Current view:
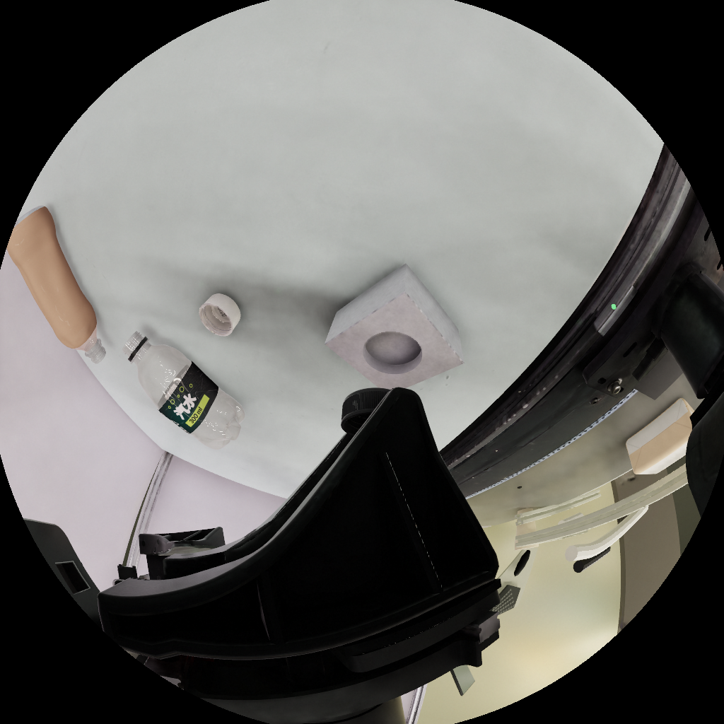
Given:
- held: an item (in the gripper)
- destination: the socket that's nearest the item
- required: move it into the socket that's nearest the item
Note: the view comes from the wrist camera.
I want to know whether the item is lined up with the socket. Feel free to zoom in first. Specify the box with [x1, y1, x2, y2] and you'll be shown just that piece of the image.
[290, 280, 460, 450]
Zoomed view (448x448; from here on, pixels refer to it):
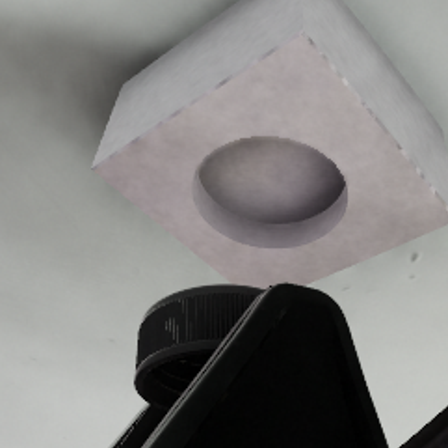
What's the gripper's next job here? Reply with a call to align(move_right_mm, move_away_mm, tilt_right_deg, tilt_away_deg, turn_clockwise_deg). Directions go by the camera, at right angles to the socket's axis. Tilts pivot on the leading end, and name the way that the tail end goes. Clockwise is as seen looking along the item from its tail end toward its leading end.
align(5.9, -1.9, -8, -5, 0)
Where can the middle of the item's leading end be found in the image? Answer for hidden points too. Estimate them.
[222, 323]
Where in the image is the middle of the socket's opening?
[269, 197]
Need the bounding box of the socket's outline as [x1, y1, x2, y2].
[192, 136, 348, 248]
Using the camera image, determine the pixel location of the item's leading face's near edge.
[227, 279]
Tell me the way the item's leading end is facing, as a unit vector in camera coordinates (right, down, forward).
[0.01, -0.79, 0.61]
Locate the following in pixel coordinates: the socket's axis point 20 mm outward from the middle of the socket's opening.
[261, 273]
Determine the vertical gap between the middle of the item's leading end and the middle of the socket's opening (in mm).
30.7
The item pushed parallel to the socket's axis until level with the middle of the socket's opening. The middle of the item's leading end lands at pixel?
[240, 199]
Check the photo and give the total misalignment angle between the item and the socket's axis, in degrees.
10
